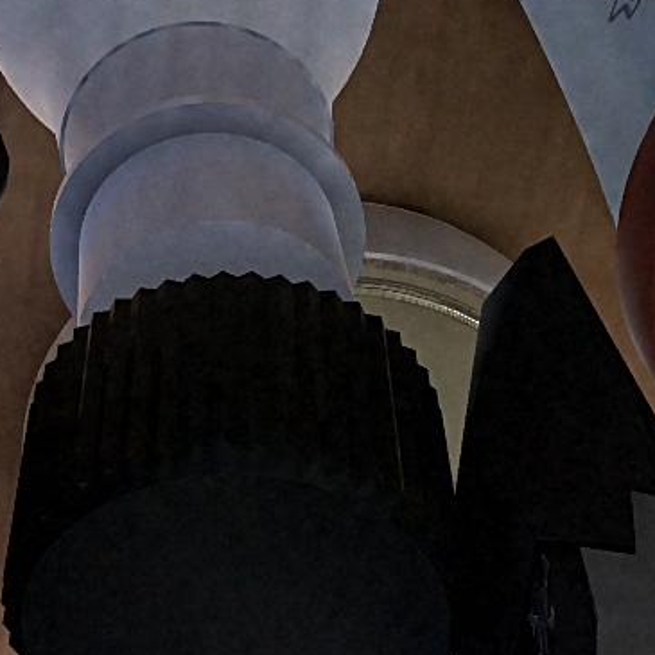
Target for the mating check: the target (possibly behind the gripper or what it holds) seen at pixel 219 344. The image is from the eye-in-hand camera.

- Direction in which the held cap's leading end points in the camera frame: [0.03, -0.56, 0.83]

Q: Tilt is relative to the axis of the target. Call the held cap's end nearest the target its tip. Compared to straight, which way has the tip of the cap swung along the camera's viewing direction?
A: Toward the camera

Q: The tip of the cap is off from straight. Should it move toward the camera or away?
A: away
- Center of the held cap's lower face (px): (234, 438)

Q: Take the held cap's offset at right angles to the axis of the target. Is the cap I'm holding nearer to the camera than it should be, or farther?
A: It's nearer than it should be.

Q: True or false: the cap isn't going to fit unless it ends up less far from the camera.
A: False

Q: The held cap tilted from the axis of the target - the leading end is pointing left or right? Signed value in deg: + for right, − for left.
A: 4

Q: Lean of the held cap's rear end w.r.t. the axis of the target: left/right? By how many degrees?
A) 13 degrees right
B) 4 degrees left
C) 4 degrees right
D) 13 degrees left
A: B
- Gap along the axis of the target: 25 mm
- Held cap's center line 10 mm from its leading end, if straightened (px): (244, 522)
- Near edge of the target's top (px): (204, 220)
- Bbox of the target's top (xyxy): [76, 219, 360, 458]
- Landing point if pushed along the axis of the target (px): (214, 269)
